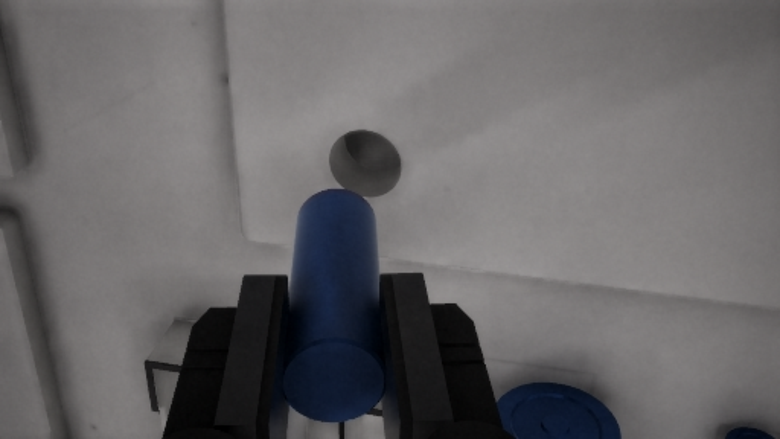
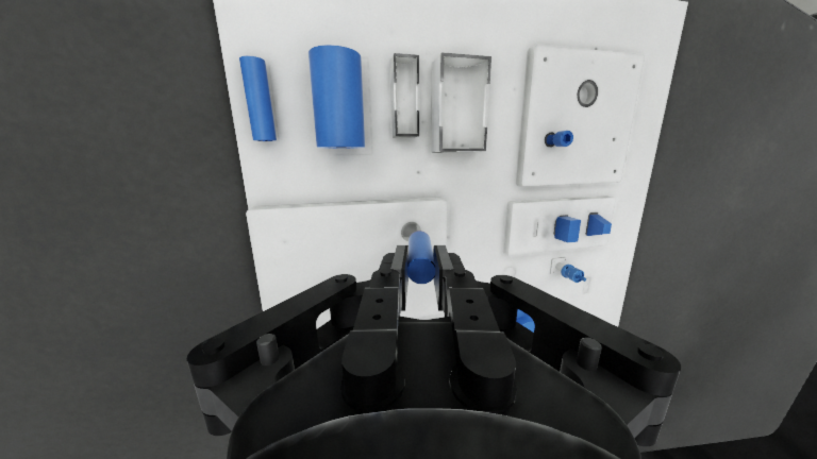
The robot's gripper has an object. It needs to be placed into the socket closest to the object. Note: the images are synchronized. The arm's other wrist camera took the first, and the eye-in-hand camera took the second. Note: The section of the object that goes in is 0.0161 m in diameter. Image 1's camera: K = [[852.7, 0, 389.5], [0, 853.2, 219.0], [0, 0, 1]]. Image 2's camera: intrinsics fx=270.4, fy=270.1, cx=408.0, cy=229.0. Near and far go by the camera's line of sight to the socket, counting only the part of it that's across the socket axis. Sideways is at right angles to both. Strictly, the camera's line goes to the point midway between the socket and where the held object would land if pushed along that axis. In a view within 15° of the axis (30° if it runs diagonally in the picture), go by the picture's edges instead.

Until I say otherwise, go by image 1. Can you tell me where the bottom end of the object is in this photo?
(336, 222)

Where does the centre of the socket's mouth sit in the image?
(365, 164)

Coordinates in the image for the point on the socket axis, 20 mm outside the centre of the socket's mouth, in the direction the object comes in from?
(343, 205)

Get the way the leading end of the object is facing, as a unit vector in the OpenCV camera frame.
[-0.06, -0.47, 0.88]

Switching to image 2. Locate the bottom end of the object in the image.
(419, 241)

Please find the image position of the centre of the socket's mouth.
(411, 231)

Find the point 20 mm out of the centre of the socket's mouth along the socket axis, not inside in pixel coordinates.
(417, 238)

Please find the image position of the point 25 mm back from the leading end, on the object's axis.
(419, 254)

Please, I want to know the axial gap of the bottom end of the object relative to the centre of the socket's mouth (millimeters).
26.8

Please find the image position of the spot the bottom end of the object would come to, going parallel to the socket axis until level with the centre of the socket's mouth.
(410, 231)

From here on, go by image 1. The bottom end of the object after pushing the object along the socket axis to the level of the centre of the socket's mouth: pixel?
(366, 165)

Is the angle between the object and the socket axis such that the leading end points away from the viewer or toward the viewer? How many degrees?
8 degrees away

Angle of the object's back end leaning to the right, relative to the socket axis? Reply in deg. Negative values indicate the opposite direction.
13

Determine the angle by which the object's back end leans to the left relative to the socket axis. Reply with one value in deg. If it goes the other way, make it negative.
-13
